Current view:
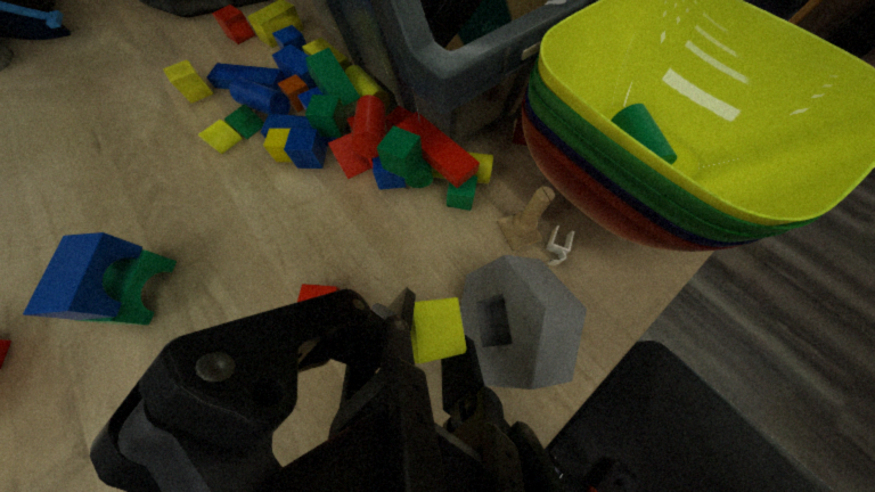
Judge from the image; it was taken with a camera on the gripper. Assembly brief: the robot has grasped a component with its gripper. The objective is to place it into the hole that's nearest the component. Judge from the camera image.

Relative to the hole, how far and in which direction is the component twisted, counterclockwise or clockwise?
It's twisted 4° clockwise.
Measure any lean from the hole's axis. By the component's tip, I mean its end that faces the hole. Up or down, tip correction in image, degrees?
Down 6°
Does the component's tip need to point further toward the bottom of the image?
Yes
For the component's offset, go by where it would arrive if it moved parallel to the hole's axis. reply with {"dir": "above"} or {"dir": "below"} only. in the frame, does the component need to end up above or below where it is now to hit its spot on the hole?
{"dir": "above"}
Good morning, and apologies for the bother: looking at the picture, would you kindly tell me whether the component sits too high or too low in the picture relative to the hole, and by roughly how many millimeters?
Too low, by 2 mm
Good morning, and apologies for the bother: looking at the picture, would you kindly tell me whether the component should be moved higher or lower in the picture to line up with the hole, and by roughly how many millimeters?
Higher, by 2 mm
